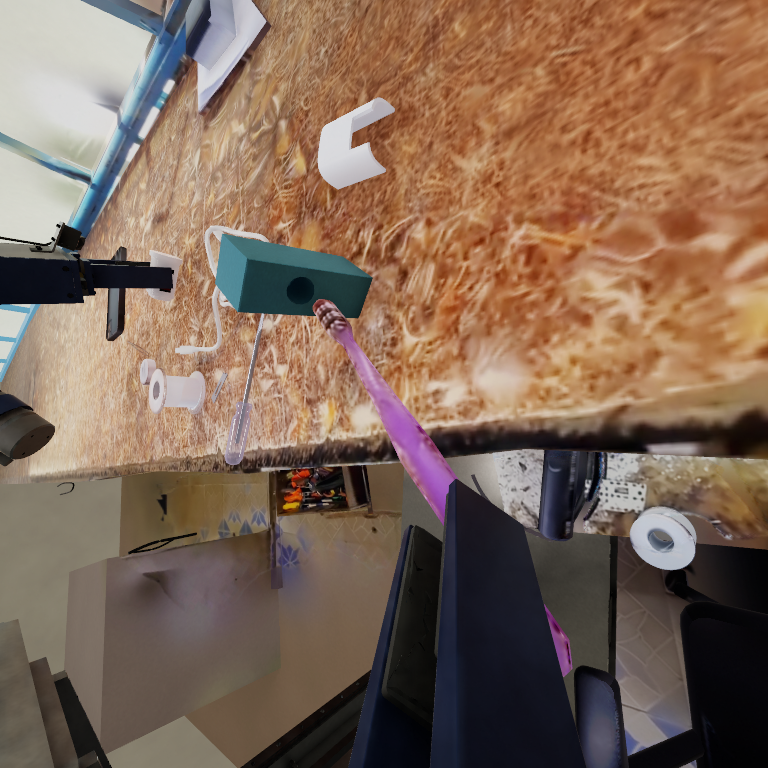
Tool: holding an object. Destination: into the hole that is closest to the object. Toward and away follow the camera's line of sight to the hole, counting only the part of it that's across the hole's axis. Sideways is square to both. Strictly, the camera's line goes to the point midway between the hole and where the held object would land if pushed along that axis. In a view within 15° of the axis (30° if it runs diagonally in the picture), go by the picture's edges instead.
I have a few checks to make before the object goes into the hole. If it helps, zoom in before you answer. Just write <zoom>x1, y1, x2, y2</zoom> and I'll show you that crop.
<zoom>240, 240, 380, 380</zoom>
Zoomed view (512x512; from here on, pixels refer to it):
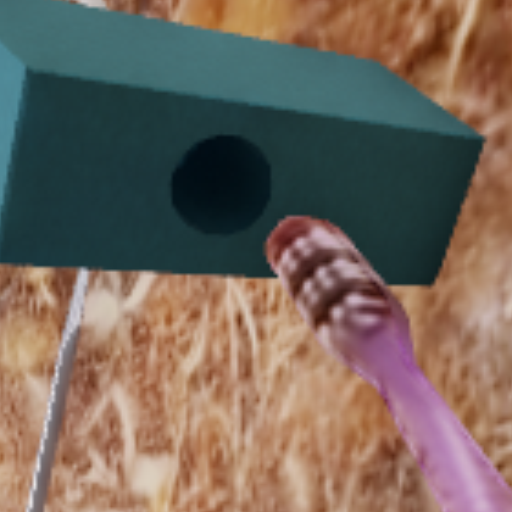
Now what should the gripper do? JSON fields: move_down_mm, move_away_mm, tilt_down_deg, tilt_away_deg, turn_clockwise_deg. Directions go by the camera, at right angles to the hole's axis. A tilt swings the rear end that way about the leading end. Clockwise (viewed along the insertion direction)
{"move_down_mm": 2.7, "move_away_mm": 2.6, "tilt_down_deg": -9, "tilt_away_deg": 3, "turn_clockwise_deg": 0}
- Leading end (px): (297, 233)
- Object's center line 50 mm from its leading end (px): (430, 433)
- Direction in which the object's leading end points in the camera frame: [-0.46, -0.66, 0.60]
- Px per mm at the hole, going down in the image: 6.0
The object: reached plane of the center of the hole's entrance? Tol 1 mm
No
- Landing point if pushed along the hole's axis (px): (223, 166)
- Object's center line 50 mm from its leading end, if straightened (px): (481, 400)
